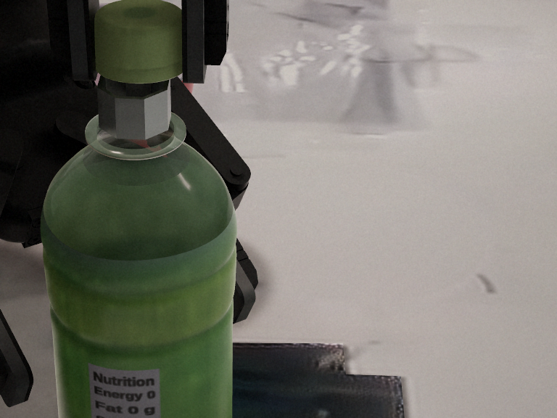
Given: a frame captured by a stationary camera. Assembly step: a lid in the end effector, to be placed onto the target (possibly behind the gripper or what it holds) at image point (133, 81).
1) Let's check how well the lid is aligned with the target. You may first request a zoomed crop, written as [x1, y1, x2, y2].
[70, 0, 250, 180]
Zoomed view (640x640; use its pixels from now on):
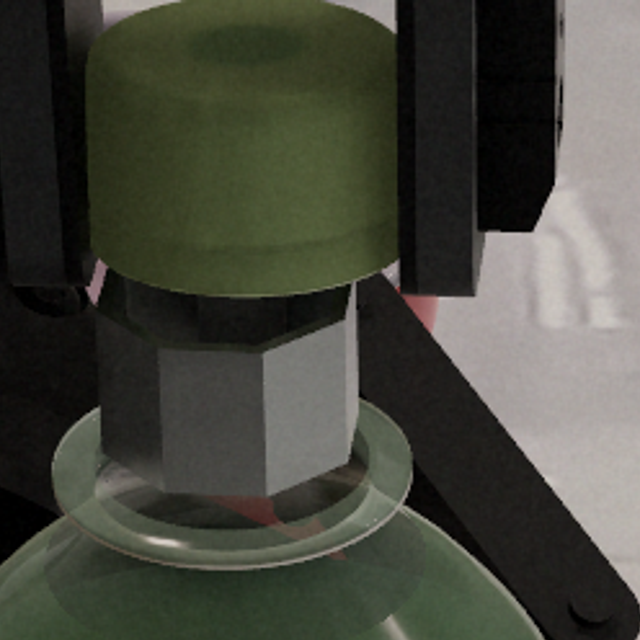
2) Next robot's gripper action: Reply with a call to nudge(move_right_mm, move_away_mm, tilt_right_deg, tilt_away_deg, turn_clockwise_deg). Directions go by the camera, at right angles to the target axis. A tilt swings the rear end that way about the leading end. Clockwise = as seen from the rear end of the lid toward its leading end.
nudge(-2.4, -5.8, 0, -6, 0)
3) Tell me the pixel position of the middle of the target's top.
(225, 289)
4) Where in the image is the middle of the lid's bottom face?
(251, 234)
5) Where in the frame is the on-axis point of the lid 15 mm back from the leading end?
(247, 77)
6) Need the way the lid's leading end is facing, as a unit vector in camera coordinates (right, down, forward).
[-0.02, 0.89, 0.46]
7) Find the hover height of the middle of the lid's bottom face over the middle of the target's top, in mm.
2.4 mm
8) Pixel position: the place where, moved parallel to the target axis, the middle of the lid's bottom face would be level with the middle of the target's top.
(251, 257)
